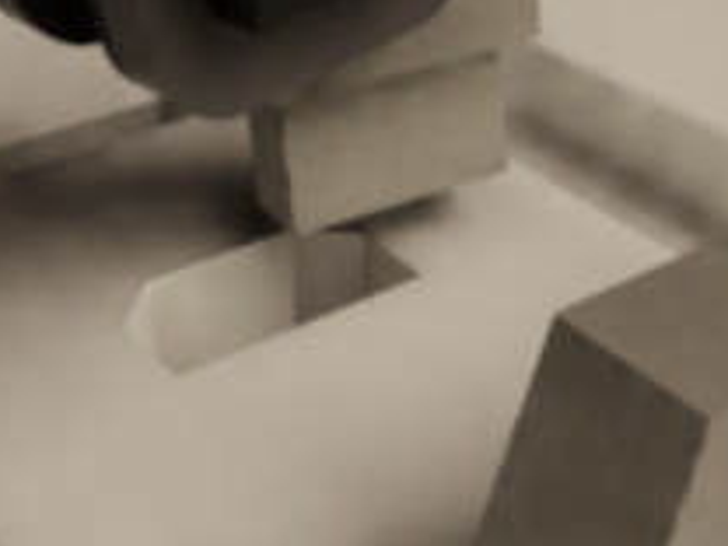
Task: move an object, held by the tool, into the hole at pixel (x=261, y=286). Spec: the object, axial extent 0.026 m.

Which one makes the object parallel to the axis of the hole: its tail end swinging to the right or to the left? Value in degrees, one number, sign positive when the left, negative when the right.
-5
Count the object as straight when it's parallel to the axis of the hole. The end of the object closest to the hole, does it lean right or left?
It leans right.
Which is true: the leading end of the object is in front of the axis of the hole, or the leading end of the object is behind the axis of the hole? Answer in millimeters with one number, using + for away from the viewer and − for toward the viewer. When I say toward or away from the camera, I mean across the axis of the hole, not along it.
+8
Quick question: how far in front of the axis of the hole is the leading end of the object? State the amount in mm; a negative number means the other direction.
-8
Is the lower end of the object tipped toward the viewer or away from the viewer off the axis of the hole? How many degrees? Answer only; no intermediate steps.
5 degrees toward
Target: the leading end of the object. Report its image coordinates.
(377, 182)
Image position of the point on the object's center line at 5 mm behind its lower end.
(370, 116)
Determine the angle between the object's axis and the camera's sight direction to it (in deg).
66
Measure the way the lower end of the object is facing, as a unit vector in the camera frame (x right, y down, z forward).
[0.10, 0.96, 0.26]
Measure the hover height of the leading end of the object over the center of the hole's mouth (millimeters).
3
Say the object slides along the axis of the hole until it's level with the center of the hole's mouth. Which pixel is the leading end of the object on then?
(378, 220)
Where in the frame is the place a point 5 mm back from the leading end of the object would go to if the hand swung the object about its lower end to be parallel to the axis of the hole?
(376, 118)
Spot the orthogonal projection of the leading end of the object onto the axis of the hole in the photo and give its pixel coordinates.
(260, 246)
